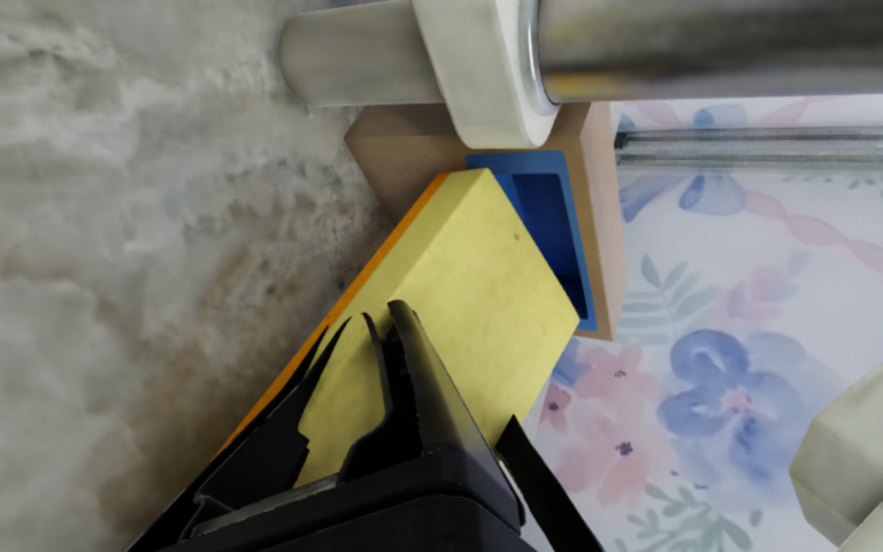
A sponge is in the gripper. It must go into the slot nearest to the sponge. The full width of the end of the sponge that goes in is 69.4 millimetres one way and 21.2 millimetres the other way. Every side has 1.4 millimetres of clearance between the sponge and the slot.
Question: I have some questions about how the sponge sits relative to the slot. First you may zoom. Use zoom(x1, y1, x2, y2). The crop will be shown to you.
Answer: zoom(300, 10, 650, 360)
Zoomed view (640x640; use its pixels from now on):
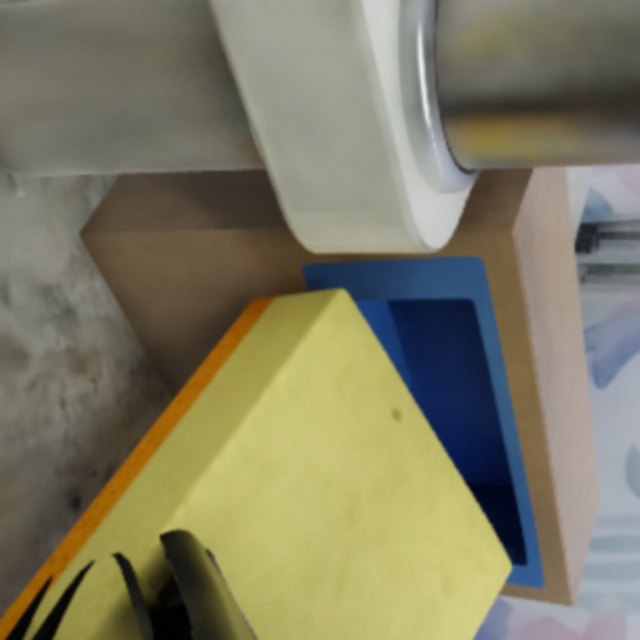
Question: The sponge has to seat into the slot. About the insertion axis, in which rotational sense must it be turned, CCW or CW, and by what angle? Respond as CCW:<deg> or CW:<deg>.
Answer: CW:14
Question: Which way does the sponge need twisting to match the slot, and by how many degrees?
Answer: Clockwise, 14°
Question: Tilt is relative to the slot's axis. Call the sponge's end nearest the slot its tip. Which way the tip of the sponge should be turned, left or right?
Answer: It should be turned to the left.
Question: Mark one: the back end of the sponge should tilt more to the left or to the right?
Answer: right
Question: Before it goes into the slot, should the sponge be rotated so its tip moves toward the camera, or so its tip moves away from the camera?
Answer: It should be rotated so its tip moves away from the camera.
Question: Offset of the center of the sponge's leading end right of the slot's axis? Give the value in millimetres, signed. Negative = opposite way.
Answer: -8
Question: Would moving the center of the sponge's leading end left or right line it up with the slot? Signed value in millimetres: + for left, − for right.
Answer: -8
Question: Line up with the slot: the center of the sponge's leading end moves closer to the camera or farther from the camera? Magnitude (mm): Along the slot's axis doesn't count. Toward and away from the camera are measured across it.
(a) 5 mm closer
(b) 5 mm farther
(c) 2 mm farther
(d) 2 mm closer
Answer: b
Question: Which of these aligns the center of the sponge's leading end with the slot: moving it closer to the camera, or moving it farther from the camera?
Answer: Farther
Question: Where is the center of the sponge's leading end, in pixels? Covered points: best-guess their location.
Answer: (395, 436)
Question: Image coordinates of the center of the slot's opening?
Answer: (440, 447)
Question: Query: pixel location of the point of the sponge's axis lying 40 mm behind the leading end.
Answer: (272, 624)
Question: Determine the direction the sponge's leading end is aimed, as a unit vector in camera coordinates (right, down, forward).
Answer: [0.54, -0.76, 0.36]
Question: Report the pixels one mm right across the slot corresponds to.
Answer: 5.6
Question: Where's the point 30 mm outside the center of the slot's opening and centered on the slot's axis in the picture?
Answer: (390, 588)
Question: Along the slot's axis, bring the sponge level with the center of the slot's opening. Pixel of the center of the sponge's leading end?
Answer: (403, 416)
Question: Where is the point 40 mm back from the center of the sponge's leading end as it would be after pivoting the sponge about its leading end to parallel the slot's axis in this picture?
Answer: (319, 636)
